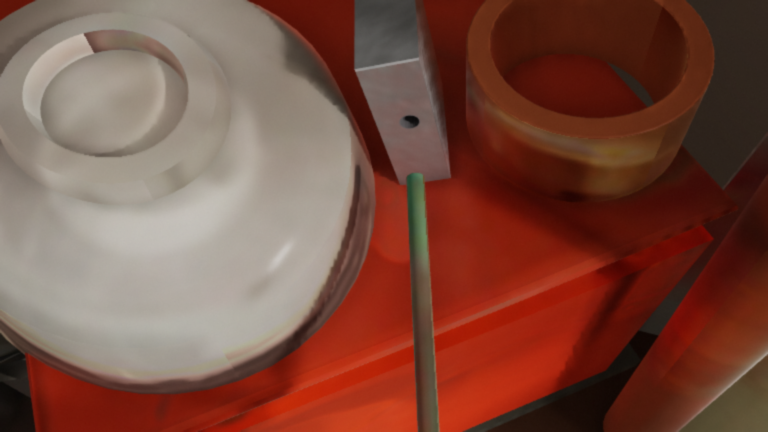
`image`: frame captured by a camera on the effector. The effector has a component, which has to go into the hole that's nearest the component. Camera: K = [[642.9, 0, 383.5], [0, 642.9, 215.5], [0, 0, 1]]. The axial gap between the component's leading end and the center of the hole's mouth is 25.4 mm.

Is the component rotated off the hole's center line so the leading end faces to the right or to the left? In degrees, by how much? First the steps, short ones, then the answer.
Leading end at (415,176)
50 mm back along its center line: (422,307)
If it were straight, that would be at (422,303)
The difference has a component of 0.1 px to the left
At about 3.04 px/mm, that's 0.1 / 3.04 = 0.0 mm
Its rear end leans asin(0.0 / 50) = 0° that way
So: 0 degrees

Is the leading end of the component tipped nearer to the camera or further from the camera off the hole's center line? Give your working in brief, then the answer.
Leading end at (415,176)
50 mm back along its center line: (422,307)
If it were straight, that would be at (422,303)
The difference has a component of 3.6 px further from the camera
At about 1.17 px/mm, that's 3.6 / 1.17 = 3.1 mm
Its rear end leans asin(3.1 / 50) = 4° that way, so its leading end points nearer to the camera
So: nearer

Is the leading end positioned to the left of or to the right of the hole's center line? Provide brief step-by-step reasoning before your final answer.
Leading end at (415,176), hole at (409,121)
Gap along the axis ≈ 25.4 mm
Pushed straight in, it lands at (412,122)
Its miss has a component of 2.6 px to the right
Scale that way ≈ 2.59 px/mm
Offset = 2.6 / 2.59 = 1.0 mm
So: right

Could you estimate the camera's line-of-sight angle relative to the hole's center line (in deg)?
51
